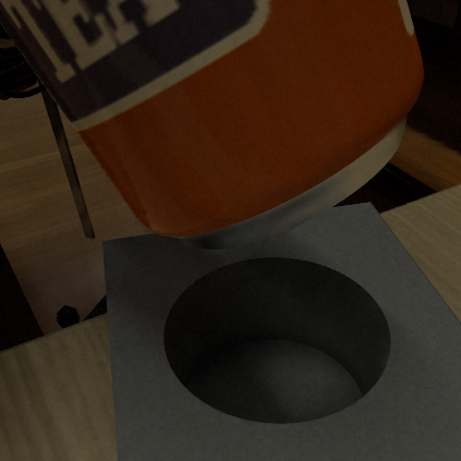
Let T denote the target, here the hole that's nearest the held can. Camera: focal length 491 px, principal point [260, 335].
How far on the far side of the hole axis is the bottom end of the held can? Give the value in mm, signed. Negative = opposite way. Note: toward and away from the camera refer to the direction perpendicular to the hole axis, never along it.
0.0

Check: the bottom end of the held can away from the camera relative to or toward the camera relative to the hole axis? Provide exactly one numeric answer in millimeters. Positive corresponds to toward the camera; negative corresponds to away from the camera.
0.0

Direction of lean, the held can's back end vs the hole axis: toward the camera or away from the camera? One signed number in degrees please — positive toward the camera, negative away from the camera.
-8

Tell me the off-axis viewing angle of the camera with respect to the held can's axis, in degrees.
71°

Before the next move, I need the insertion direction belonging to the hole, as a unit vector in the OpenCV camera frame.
[-0.01, 0.68, 0.73]

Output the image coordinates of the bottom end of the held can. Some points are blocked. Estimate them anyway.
[287, 179]

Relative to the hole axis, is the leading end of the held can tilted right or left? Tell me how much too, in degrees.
Right, 28°

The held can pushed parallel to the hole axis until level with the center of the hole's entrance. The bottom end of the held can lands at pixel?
[280, 327]

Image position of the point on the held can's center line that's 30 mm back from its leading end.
[211, 18]

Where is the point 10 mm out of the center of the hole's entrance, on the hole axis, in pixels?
[278, 299]

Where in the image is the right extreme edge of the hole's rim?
[389, 332]

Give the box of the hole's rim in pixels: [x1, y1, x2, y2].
[164, 257, 389, 423]

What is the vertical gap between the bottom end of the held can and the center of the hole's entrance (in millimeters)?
42.5 mm

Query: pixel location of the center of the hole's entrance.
[276, 327]

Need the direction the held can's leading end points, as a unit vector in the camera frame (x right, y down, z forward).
[0.45, 0.71, 0.54]
